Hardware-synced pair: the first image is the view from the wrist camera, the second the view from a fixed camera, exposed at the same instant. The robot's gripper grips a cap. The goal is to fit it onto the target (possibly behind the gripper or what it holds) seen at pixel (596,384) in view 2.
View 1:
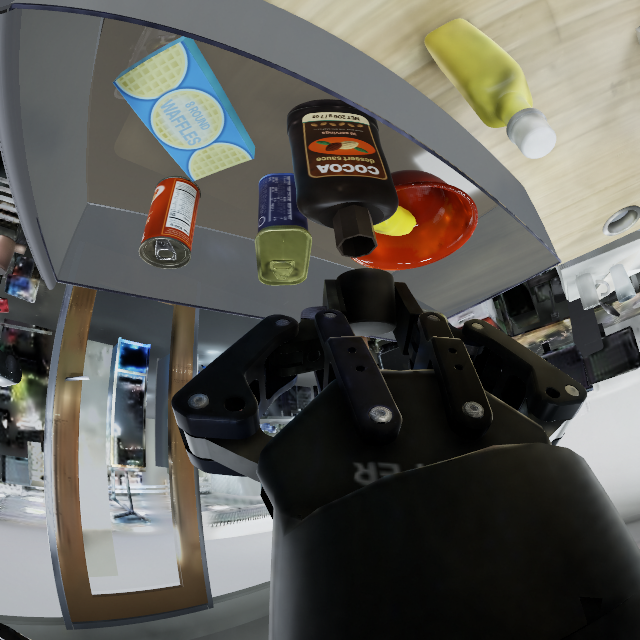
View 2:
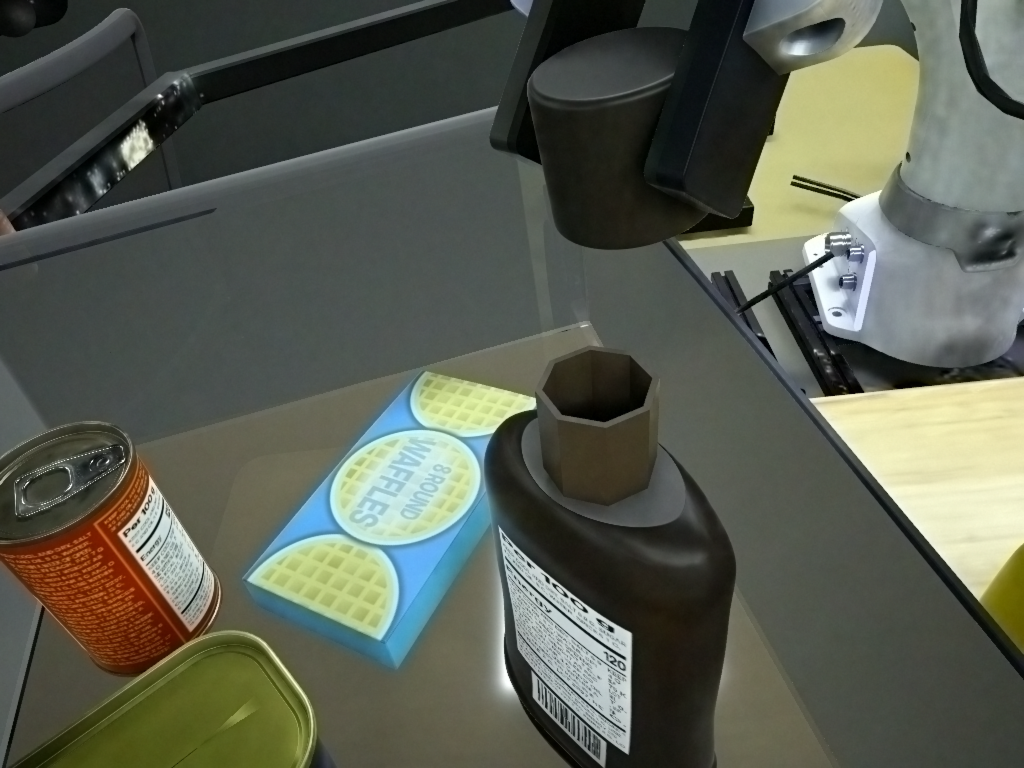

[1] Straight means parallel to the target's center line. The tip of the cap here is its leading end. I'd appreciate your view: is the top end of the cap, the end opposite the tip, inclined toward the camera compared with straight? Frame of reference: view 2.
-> Yes
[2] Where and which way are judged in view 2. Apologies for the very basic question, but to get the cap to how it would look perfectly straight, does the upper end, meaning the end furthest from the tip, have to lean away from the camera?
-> Yes
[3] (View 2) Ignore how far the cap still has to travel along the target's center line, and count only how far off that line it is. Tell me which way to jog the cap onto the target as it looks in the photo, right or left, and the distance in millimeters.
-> Left, 7.7 millimeters
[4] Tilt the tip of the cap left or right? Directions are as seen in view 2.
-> Left
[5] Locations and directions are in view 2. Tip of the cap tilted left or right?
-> Right
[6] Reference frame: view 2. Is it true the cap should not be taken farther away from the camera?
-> Yes
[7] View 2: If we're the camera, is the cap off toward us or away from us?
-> away from us
